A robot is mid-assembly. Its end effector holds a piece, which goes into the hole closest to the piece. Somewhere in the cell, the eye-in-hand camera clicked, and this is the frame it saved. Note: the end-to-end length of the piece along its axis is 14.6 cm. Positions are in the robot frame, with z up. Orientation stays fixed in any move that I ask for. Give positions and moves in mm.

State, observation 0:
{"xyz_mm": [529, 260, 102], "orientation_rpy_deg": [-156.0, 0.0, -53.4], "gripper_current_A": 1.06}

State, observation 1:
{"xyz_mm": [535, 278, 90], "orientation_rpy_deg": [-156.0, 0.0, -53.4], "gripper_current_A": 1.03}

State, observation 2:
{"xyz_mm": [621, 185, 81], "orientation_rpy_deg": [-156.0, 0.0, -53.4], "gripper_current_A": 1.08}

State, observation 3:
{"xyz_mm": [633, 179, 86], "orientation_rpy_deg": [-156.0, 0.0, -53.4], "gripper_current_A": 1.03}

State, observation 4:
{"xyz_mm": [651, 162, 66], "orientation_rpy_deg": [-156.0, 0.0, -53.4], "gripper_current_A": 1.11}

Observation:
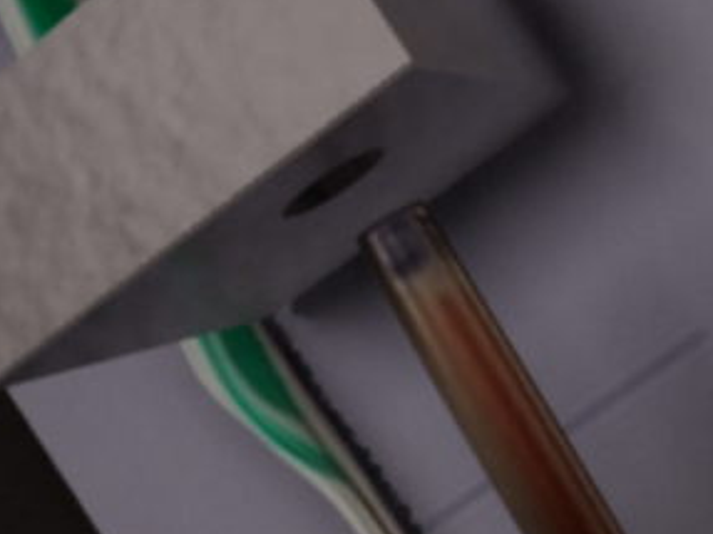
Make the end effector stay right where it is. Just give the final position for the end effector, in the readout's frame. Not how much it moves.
[651, 162, 66]
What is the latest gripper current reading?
1.11 A
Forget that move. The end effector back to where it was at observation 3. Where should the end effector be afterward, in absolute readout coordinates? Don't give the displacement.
[633, 179, 86]
